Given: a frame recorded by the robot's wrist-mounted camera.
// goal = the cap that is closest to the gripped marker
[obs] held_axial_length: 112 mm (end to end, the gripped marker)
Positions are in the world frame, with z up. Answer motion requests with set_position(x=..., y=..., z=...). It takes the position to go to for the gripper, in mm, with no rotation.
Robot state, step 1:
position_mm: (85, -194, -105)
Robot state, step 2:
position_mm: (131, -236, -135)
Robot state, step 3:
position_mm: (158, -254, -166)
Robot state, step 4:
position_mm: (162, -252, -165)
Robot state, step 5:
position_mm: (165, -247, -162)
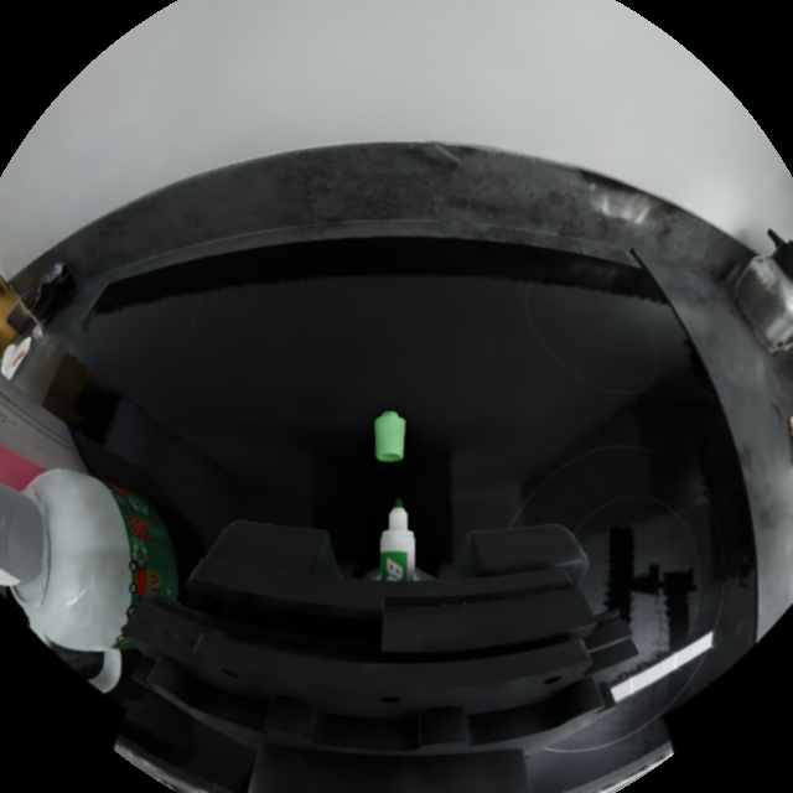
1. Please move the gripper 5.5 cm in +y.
set_position(x=165, y=-192, z=-162)
